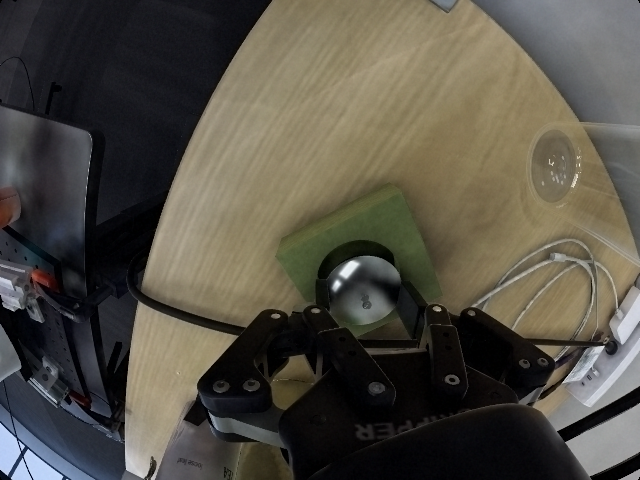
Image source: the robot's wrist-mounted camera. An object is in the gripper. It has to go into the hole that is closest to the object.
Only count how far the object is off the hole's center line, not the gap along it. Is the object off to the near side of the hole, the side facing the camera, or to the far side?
far

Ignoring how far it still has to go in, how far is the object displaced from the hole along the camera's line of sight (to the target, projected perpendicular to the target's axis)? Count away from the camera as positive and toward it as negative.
+4.8 mm

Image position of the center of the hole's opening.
[359, 279]

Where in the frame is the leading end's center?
[361, 286]

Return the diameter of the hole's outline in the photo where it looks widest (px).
84

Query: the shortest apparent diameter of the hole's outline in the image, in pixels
72

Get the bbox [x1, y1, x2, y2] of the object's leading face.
[326, 254, 395, 315]

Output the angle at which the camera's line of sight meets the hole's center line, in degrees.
30.7

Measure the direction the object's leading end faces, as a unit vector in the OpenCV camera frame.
[-0.02, -0.34, 0.94]

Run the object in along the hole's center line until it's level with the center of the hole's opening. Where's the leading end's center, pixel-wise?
[360, 285]

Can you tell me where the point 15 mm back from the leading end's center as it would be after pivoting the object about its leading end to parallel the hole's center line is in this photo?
[364, 299]
